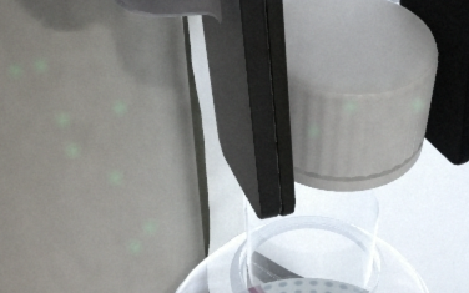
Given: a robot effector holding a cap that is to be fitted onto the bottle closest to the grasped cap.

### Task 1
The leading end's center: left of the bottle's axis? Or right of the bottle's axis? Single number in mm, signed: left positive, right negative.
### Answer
-3
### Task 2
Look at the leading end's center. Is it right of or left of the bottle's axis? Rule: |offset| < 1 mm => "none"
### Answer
right
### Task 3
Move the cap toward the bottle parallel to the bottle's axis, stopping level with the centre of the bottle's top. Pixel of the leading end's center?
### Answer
(335, 184)
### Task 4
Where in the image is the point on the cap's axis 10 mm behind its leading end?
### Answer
(343, 80)
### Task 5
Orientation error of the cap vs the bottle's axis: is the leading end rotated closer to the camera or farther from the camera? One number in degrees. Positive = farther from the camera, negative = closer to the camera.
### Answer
4
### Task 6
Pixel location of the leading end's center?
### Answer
(339, 130)
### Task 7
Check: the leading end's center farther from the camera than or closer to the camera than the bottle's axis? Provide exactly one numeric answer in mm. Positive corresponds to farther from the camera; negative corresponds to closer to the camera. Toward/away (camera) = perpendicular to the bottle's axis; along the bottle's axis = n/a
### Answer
5
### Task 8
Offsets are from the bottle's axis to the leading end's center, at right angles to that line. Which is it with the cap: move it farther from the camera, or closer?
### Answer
Move it closer to the camera, 5 mm.
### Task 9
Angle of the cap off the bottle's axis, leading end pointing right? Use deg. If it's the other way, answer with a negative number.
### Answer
0
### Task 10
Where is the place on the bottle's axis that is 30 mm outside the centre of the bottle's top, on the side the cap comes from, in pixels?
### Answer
(321, 45)
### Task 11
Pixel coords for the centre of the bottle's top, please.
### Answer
(314, 204)
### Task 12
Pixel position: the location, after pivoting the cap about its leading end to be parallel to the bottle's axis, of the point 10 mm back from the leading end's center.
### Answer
(343, 78)
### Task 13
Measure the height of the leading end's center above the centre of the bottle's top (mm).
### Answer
12
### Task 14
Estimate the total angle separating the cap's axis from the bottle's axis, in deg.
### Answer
4
